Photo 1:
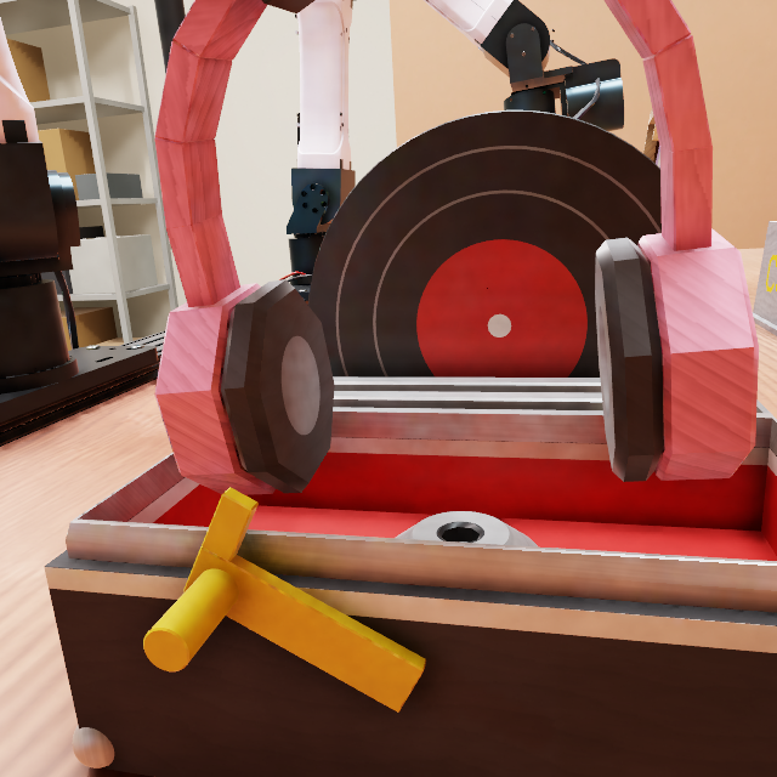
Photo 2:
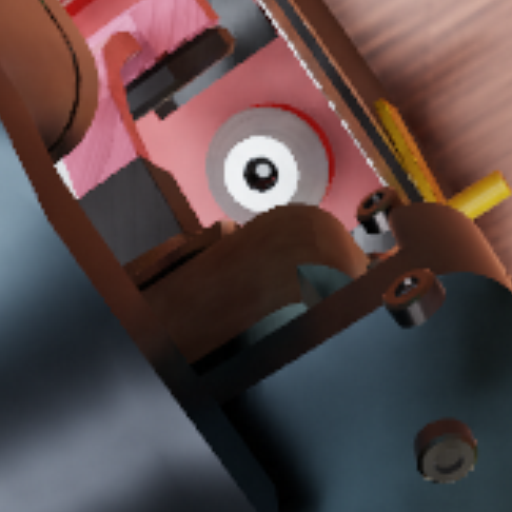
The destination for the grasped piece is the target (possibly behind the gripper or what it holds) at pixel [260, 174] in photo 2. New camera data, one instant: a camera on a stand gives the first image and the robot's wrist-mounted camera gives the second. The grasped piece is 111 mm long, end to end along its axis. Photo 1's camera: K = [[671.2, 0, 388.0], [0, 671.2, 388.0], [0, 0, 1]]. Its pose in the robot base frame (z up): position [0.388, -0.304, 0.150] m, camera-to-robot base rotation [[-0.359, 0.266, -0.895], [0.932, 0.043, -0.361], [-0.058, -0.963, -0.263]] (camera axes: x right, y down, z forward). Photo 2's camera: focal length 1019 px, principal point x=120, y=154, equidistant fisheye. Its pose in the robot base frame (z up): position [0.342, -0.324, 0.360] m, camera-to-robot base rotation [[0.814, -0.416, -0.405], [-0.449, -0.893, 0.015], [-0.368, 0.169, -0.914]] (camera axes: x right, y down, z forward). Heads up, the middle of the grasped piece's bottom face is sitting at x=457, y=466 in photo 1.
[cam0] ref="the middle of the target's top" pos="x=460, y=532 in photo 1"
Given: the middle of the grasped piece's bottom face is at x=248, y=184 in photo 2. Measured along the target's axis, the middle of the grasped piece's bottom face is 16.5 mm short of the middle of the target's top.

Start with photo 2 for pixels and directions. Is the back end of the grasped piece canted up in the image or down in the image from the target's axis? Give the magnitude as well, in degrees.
Up, 0.9 deg
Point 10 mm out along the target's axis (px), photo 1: x=459, y=492
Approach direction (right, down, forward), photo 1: [0.06, 0.96, 0.26]
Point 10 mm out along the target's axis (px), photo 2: x=252, y=180
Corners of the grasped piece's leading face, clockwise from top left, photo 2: x=103, y=48, x=164, y=2, x=387, y=319, x=325, y=358
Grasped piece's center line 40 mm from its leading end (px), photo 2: x=231, y=217
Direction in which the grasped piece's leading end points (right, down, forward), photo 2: [0.22, -0.16, 0.96]
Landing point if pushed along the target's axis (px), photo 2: x=262, y=173
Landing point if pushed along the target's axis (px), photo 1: x=459, y=533
